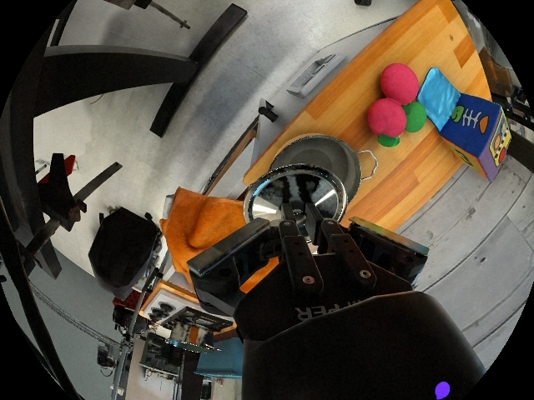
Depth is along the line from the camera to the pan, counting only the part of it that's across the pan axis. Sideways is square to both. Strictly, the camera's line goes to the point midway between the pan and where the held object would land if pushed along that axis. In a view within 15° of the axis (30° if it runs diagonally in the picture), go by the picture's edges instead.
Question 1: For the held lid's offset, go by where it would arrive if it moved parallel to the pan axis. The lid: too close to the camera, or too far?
Too far
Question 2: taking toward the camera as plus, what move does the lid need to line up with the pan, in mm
+6.9 mm
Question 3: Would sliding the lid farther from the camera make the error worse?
Yes
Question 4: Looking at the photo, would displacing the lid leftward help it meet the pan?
No
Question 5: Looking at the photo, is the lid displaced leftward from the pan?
Yes
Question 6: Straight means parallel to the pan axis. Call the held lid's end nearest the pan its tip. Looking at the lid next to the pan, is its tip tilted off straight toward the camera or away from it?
Its tip is tilted off toward the camera.
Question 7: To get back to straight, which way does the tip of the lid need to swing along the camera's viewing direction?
Away from the camera
